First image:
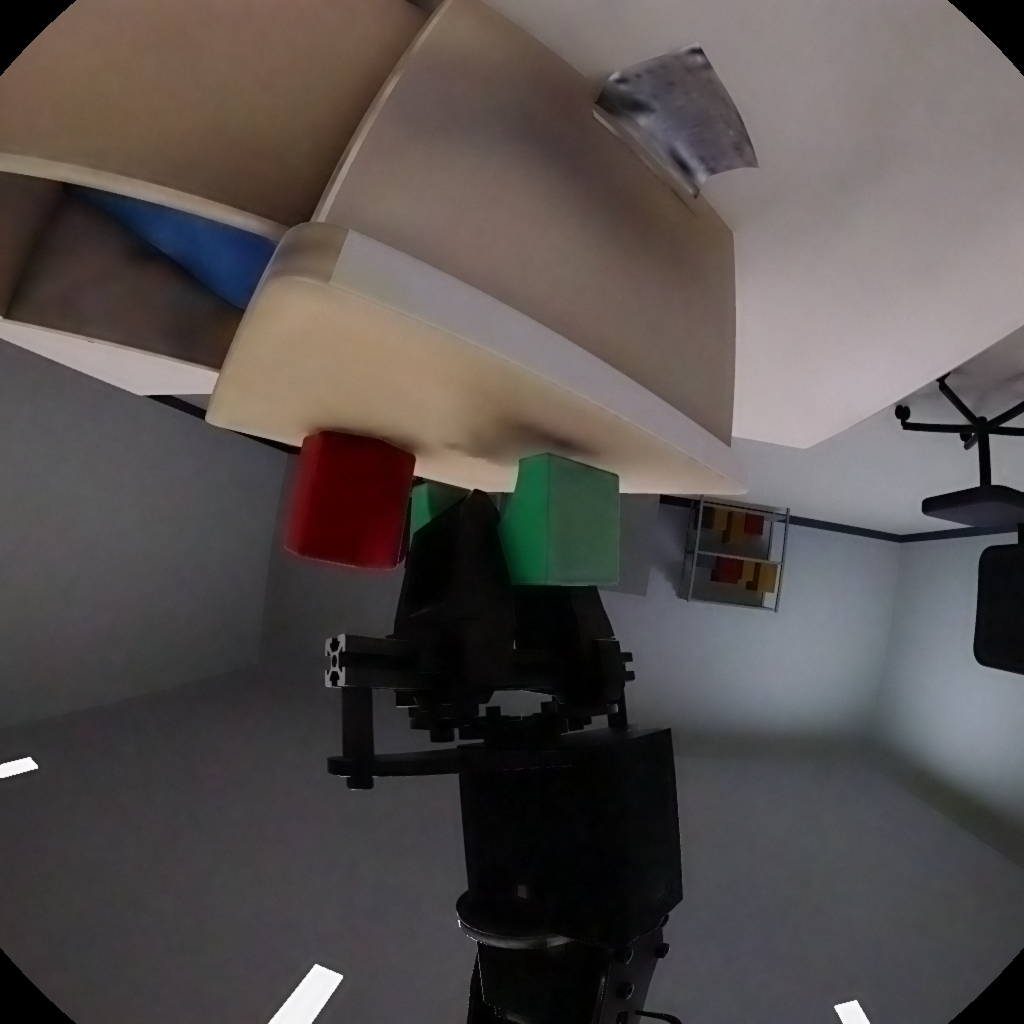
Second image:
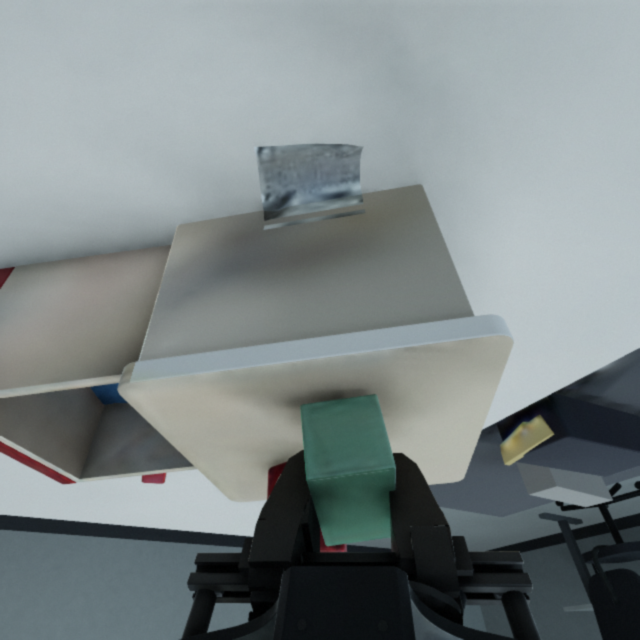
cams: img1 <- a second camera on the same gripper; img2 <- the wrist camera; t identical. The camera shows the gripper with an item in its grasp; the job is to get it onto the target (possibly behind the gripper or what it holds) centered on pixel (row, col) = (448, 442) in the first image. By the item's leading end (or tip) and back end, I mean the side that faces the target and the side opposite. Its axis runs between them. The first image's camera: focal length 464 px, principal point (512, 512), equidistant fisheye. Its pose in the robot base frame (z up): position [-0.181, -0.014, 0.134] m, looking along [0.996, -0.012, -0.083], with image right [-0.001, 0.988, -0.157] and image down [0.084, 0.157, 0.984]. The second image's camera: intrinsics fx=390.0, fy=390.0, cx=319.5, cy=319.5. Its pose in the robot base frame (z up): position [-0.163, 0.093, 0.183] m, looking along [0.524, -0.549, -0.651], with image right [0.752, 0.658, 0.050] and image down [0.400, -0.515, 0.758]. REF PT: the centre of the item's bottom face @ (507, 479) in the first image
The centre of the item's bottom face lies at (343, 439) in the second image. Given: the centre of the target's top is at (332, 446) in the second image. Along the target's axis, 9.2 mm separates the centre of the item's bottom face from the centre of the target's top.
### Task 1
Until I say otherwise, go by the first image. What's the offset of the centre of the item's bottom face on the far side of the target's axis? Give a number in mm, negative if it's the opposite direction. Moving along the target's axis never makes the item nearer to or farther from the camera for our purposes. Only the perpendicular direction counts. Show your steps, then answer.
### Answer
The first image: leading end at (507, 479), target at (442, 448)
The second image: leading end at (343, 439), target at (332, 446)
Let g be the gap along the axis, d the offset away from the first image's camera, and s the offset to the right in the first image
s ≈ 21.4 mm
In the first image it looks 5.2 mm out along the axis: 0.98 g + 0.19 d - 0.01 s = 5.2
In the second image it looks 5.1 mm across the axis (right is positive): 0.63 d + 0.78 s = 5.1
Solving: g = 9.1 mm, d = -18.4 mm
Final answer: -18.4

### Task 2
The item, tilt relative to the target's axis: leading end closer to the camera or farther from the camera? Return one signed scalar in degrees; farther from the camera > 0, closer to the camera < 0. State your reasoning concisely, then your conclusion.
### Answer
If it were straight, the item would be seen about 81° from end-on
It's seen about 77° from end-on
Its back end leans 81 - 77 = 4° closer to the camera, so its leading end points farther from the camera
Final answer: 4

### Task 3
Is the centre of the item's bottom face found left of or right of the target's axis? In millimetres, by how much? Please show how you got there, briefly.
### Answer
Leading end at (507, 479), target at (442, 448)
Gap along the axis ≈ 9.2 mm
Pushed straight on, it lands at (512, 449)
Its miss has a component of 68.6 px right
Scale that way ≈ 3.2 px/mm
Offset = 68.6 / 3.2 = 21.4 mm
Final answer: right, 21.4 mm
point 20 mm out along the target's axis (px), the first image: (431, 508)
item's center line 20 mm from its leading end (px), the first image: (505, 548)
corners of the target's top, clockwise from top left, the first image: (272, 255), (756, 497), (480, 492), (203, 423)
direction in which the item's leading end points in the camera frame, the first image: [0.02, -0.99, 0.15]
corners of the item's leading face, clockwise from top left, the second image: (299, 402), (376, 391), (379, 469), (318, 478)
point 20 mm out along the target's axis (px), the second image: (335, 487)
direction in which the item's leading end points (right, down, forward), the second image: [-0.09, -0.65, 0.76]
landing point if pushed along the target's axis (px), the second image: (342, 420)

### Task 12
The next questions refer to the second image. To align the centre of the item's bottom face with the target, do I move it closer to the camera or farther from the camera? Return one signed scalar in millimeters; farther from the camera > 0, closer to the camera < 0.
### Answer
27.6
